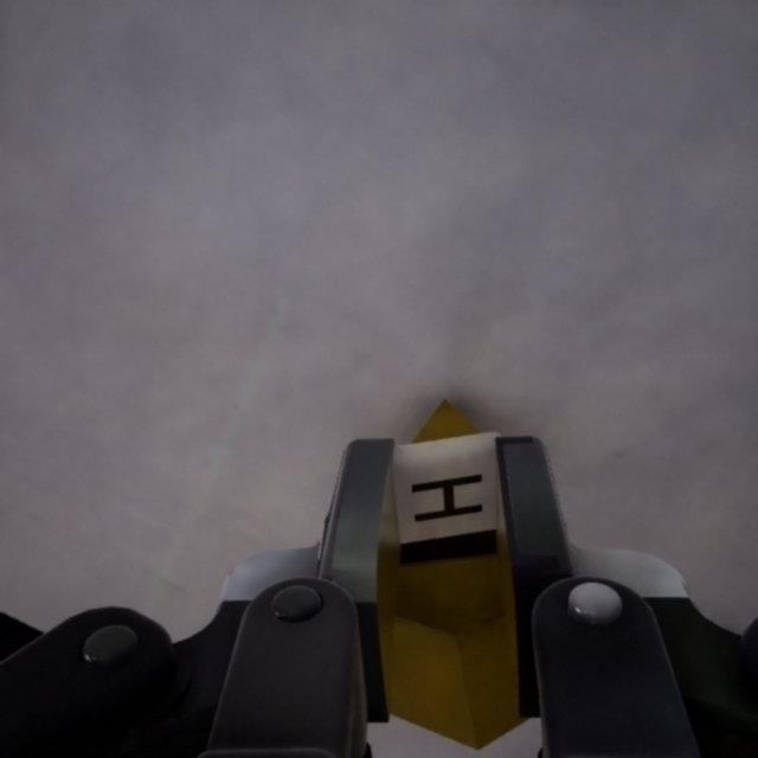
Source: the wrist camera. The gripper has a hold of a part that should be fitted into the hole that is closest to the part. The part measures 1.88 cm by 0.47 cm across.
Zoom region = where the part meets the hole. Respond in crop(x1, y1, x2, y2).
crop(350, 330, 620, 600)
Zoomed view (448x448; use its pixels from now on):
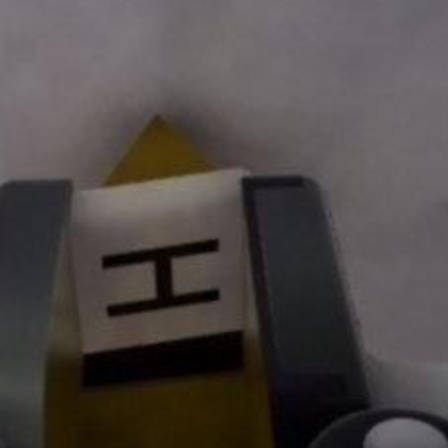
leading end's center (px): (163, 327)
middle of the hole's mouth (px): (167, 355)
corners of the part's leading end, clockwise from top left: (68, 323), (249, 295), (261, 331), (75, 359)
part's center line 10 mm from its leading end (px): (160, 260)
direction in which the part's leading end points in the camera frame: [0.09, 0.77, 0.64]
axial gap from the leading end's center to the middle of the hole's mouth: 4.0 mm
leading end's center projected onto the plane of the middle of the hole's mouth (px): (169, 358)
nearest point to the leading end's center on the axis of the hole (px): (162, 324)

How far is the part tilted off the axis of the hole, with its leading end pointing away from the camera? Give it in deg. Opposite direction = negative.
13

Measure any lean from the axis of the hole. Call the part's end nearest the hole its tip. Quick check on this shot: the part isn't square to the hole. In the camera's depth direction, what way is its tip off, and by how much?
Away from the camera, 13°

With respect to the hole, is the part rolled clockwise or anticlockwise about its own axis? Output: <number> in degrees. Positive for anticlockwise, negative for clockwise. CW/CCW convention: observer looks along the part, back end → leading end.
8

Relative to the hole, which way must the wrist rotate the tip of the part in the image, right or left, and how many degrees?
Right, 5 degrees

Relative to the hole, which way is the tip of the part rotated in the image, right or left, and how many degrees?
Left, 5 degrees

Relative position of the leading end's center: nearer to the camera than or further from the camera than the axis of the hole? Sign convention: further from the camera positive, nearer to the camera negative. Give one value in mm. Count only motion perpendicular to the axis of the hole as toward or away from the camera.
-0.4

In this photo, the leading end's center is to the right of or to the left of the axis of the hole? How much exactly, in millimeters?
right, 0.1 mm
